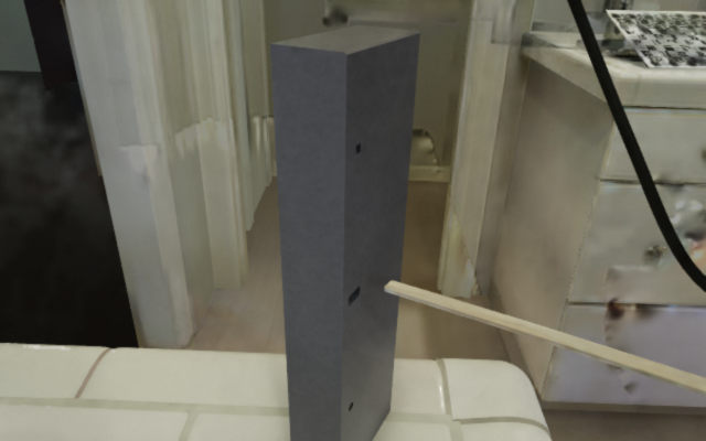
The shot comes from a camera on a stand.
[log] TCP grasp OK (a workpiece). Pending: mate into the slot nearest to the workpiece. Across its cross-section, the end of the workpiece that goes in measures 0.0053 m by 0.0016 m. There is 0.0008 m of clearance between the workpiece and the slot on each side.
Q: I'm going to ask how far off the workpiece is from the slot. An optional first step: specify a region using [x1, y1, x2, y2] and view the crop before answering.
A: [320, 200, 510, 390]
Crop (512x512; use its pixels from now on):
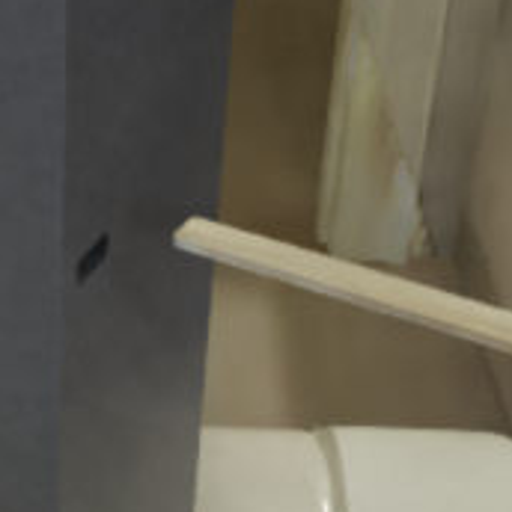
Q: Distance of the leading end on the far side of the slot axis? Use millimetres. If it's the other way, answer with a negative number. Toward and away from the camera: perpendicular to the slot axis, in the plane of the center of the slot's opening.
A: -7
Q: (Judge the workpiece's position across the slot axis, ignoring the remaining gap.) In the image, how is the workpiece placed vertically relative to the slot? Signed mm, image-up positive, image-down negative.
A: +6 mm
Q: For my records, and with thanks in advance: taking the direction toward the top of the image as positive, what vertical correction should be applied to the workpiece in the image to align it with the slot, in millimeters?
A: -6 mm
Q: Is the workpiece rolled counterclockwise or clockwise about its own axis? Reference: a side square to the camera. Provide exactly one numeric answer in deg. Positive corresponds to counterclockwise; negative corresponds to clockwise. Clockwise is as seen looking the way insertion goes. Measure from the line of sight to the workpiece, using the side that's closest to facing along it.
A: 31
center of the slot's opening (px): x=92, y=259
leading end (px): x=182, y=230
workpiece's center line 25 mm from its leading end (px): x=433, y=315
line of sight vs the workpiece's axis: 71°
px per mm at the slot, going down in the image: 9.6
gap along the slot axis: 11 mm
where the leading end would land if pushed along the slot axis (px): x=84, y=199
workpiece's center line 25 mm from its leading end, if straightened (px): x=434, y=310
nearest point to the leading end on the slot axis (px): x=186, y=291
